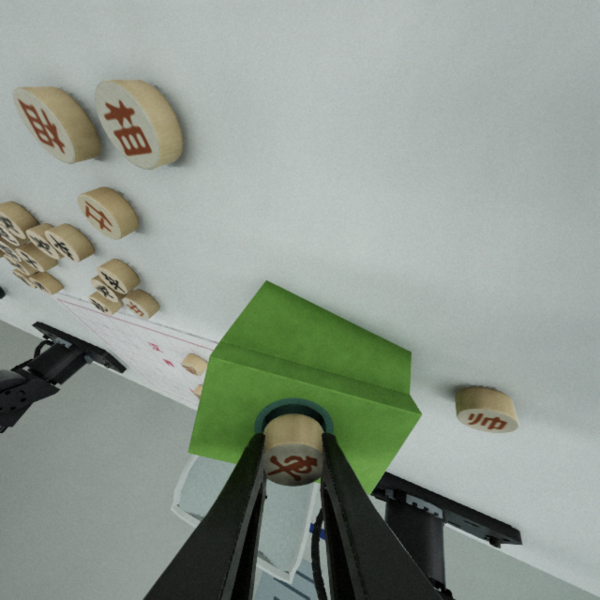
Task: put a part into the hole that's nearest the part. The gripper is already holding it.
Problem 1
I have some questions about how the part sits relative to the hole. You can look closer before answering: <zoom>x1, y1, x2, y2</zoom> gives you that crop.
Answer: <zoom>230, 360, 370, 500</zoom>
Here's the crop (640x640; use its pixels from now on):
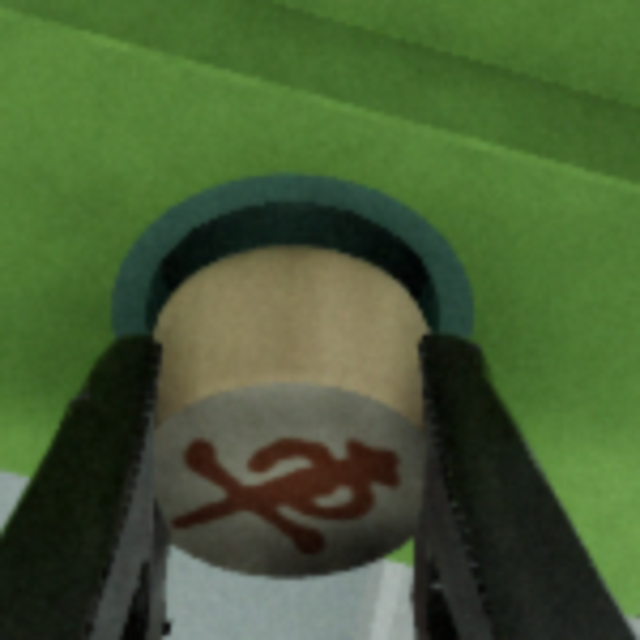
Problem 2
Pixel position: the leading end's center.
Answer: (291,339)
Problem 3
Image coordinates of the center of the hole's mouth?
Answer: (292,319)
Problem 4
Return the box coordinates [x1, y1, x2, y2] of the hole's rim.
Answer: [145, 203, 439, 426]
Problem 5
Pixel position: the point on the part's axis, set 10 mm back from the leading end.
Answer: (289,456)
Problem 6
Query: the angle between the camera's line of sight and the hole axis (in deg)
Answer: 49
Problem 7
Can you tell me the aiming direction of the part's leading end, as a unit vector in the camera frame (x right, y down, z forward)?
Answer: [-0.01, -0.39, 0.92]
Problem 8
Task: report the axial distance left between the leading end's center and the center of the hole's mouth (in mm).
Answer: 2.8
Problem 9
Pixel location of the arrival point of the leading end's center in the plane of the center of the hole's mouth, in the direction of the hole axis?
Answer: (292,312)
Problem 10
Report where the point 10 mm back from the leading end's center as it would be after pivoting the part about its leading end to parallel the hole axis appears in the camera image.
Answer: (287,450)
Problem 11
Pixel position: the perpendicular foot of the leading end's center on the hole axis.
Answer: (291,347)
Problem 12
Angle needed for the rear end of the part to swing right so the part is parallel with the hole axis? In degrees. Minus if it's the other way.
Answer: -1
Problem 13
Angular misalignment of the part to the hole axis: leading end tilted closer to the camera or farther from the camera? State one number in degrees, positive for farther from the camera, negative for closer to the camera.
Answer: -4
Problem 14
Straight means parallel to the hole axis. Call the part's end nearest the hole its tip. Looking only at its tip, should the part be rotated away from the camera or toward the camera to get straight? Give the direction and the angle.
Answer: Away from the camera, 4°
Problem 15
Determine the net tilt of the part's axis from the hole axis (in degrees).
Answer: 4
